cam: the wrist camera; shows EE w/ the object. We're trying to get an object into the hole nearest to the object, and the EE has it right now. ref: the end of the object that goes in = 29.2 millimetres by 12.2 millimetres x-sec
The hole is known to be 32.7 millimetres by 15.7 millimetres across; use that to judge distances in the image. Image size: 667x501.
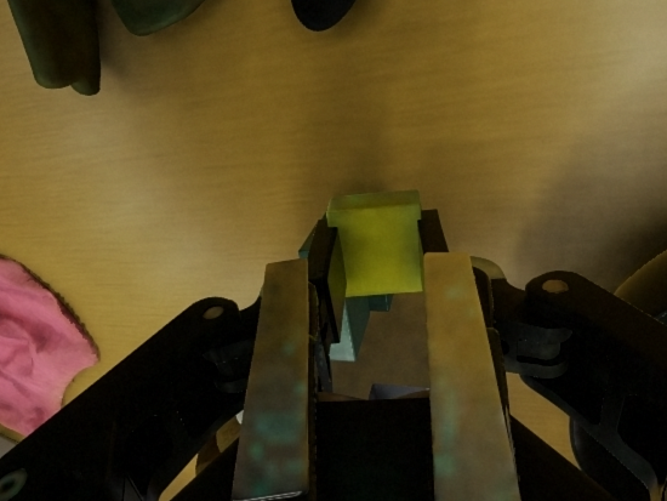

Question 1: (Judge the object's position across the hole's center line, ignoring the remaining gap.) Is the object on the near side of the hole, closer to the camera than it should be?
Yes
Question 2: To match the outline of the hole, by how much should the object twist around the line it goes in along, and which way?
Clockwise, 10.9°.
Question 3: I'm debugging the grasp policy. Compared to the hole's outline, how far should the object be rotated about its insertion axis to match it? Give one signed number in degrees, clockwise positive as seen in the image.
10.9°
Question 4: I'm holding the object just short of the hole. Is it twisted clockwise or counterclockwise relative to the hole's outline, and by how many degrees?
Counterclockwise, 10.9 degrees.
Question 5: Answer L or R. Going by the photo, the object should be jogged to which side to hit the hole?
R
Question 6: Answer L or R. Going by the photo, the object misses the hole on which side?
L
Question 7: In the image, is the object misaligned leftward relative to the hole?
Yes
